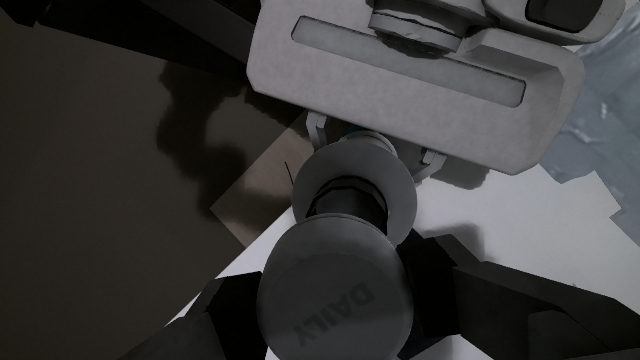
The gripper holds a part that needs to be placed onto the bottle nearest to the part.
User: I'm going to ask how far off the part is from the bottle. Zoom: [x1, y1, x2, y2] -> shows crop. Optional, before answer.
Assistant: [190, 110, 440, 360]
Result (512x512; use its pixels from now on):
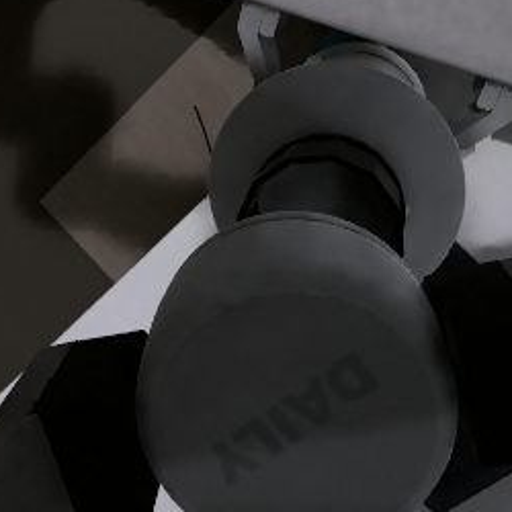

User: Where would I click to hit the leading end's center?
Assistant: (293, 341)

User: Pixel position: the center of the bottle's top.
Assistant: (318, 236)

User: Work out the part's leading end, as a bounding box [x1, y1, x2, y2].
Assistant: [159, 210, 432, 462]

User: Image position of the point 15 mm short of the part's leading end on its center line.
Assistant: (294, 404)

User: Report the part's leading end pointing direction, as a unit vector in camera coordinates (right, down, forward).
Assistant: [0.04, -0.17, 0.98]

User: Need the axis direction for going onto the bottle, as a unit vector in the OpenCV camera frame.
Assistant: [0.19, -0.21, 0.96]

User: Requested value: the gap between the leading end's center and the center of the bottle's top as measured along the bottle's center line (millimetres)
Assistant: 34 mm

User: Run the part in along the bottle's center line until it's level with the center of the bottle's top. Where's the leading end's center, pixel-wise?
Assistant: (318, 251)

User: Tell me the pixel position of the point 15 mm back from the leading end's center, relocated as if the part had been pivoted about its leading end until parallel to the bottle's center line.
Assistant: (275, 408)

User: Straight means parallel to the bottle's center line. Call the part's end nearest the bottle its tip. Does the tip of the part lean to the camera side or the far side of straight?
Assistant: It leans to the far side, by 5°.

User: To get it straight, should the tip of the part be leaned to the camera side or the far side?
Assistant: Lean it 5° to the camera side.

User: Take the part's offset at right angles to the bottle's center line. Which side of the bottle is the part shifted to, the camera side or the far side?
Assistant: The far side, 3 mm.

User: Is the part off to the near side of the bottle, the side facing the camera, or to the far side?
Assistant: far

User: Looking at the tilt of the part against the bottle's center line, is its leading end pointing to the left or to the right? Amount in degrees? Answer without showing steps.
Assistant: Left, 8°
